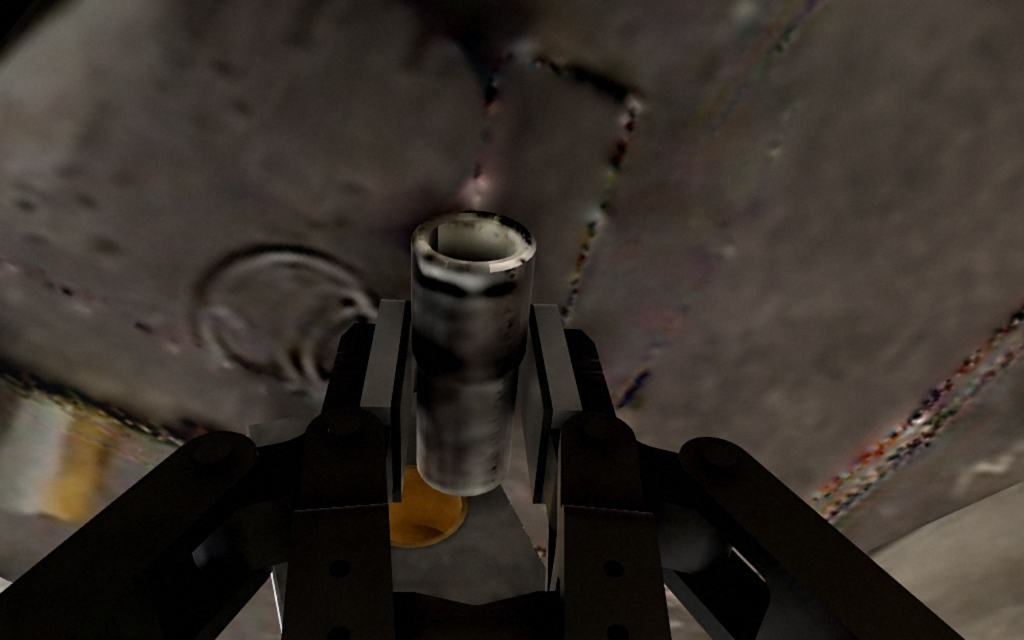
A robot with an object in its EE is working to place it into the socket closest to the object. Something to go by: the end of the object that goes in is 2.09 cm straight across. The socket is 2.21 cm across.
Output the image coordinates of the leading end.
(463, 465)

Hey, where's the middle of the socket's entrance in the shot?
(412, 503)

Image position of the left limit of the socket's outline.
(362, 504)

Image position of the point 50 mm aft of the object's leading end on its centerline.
(472, 275)

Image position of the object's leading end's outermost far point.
(462, 433)

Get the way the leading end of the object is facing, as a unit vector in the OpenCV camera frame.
[-0.07, 0.82, 0.56]

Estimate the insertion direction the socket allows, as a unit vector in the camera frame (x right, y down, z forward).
[-0.07, 0.84, 0.54]

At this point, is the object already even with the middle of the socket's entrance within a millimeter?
no

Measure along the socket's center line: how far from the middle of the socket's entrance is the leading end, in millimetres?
7.7 mm

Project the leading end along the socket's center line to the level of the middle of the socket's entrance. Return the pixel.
(462, 489)

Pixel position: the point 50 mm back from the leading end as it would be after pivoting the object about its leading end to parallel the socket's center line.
(471, 272)

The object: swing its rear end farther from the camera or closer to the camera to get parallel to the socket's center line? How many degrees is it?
farther, 1 deg

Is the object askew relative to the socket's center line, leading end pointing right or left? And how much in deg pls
0 deg

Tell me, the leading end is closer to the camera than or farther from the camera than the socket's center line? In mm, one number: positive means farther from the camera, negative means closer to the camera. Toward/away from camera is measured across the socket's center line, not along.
4.4

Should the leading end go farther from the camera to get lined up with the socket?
no

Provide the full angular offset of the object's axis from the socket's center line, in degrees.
1 deg
